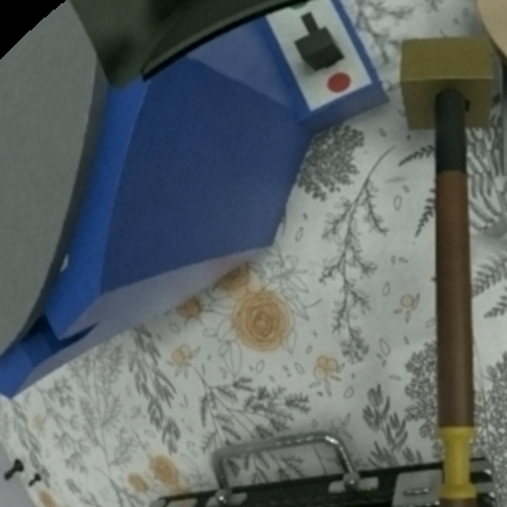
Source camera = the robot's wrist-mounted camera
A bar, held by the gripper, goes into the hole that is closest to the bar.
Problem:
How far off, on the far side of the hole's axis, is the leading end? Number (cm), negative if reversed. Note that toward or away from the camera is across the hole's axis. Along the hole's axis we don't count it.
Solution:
-1.04
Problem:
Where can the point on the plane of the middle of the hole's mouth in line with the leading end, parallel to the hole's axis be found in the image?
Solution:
x=449, y=90
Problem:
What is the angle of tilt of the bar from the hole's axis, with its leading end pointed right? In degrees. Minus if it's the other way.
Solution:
0
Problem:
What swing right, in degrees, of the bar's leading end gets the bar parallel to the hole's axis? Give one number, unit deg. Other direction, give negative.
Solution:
0
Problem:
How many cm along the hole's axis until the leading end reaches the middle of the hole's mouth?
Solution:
0.23 cm
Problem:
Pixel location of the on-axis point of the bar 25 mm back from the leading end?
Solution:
x=450, y=133
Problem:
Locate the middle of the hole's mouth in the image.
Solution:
x=451, y=106
